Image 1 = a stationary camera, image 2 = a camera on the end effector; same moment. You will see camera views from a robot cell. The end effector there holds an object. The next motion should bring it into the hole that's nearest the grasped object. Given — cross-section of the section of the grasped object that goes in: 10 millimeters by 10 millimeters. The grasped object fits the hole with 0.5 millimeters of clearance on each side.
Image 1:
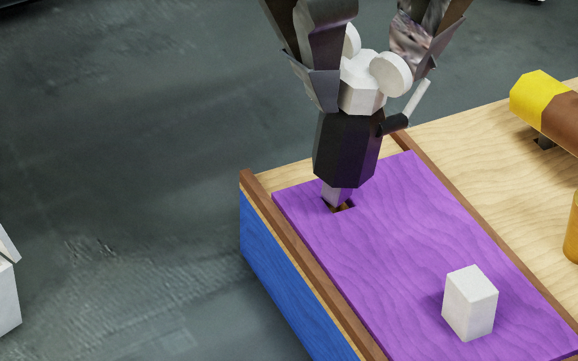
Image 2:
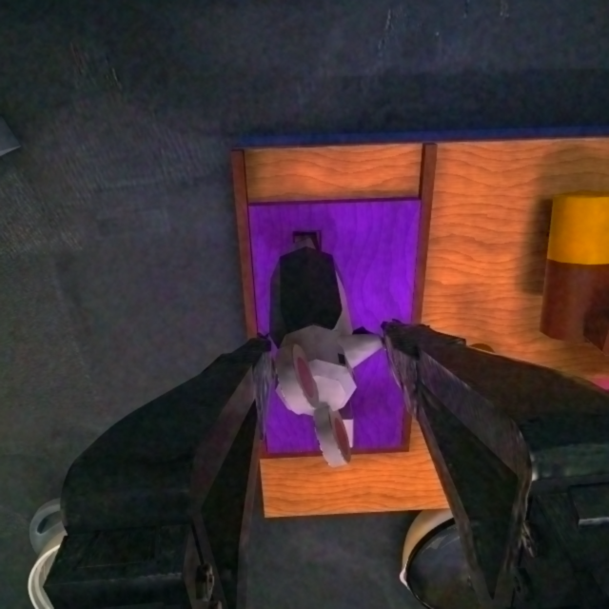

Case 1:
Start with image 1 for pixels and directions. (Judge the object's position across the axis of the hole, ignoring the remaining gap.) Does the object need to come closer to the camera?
No.
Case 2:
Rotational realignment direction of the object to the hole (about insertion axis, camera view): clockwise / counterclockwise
clockwise
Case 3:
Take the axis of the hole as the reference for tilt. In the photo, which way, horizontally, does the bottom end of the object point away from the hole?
Left
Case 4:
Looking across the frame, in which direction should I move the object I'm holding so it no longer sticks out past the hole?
To the right.
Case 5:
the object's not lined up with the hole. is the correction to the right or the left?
to the right
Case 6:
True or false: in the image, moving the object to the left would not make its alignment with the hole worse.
False
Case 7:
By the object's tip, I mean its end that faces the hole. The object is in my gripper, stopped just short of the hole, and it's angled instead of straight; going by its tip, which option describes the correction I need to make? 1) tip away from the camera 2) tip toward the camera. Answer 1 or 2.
2
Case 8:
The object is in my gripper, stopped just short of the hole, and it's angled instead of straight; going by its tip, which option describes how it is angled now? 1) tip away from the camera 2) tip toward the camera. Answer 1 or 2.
1
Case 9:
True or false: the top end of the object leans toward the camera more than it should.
True
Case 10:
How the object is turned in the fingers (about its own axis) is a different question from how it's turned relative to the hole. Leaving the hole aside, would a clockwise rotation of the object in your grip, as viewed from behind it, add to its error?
No
